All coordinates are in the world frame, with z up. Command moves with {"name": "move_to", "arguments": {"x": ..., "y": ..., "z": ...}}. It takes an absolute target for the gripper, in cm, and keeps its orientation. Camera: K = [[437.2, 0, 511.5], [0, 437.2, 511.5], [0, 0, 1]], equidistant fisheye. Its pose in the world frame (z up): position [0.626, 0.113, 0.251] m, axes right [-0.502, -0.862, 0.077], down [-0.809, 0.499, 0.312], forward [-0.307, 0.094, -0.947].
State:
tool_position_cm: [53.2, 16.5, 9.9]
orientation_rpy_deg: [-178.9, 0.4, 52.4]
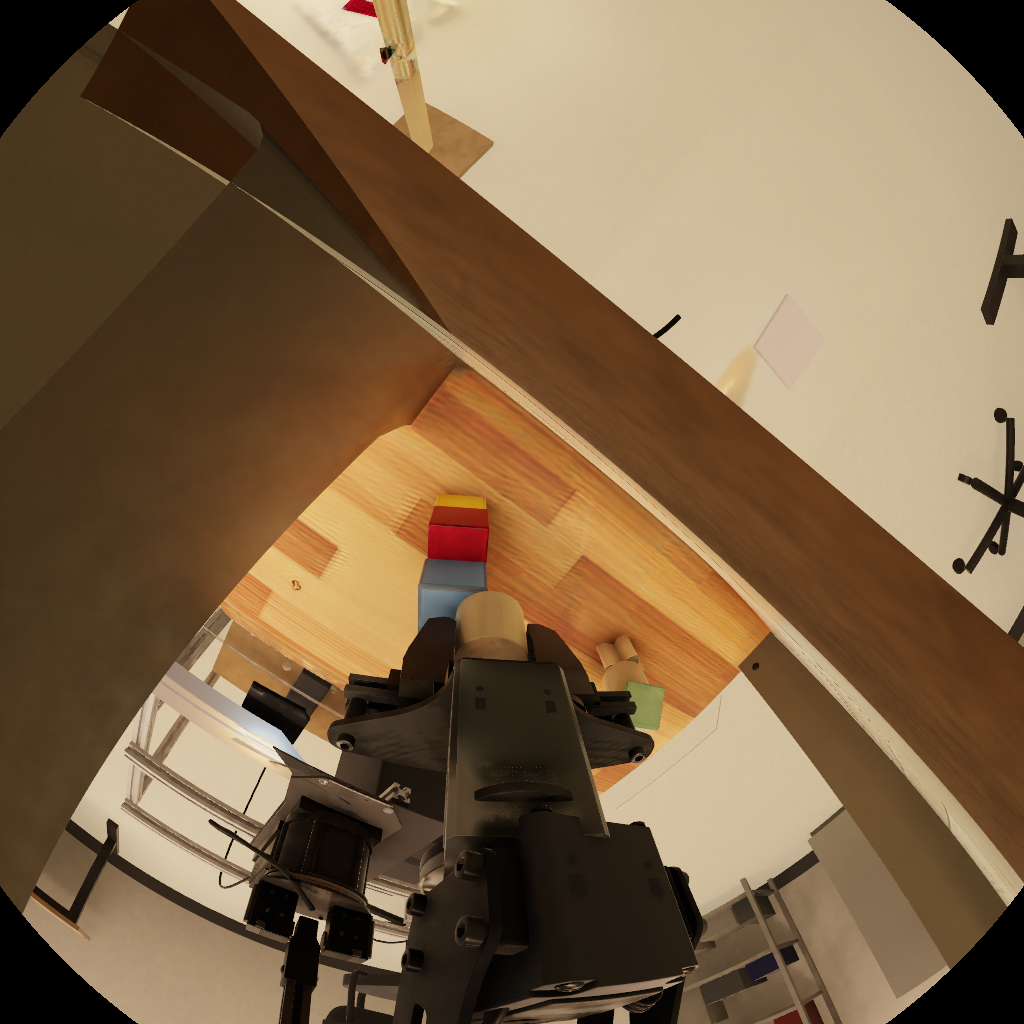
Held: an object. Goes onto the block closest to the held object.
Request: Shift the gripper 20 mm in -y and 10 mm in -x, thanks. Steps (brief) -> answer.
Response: Now at [53.2, 16.5, 9.9]
Move by [-1.0, -2.0, 0.0]
x: 53.2 - 1.0 = 52.2
y: 16.5 - 2.0 = 14.5
z: 9.9 + 0.0 = 9.9
So: {"name": "move_to", "arguments": {"x": 52.2, "y": 14.5, "z": 9.9}}
